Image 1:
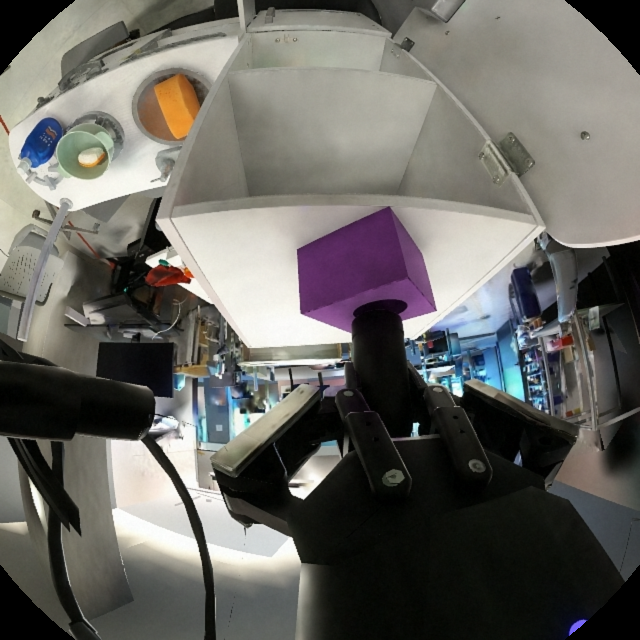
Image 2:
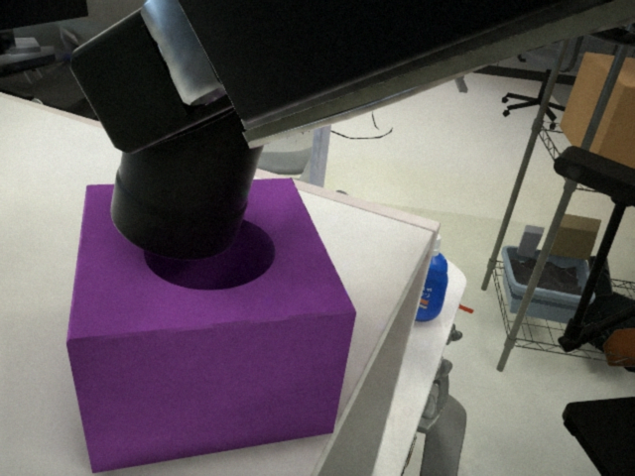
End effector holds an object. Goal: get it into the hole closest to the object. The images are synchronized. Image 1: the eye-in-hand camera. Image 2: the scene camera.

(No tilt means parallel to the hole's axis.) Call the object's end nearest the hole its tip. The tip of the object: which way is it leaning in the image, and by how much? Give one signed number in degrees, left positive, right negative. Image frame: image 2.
13°

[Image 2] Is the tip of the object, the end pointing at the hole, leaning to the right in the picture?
No

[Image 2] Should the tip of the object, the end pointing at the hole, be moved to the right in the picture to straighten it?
Yes

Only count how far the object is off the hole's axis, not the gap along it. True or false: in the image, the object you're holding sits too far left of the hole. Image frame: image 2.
True

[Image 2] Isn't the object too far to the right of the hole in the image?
No

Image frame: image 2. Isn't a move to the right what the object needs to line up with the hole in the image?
Yes

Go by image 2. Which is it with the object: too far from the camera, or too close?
Too far from the camera, 6.3 mm.

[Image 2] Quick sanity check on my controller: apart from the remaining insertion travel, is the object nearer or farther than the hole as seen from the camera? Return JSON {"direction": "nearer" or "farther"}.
{"direction": "farther"}

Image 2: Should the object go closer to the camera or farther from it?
Closer
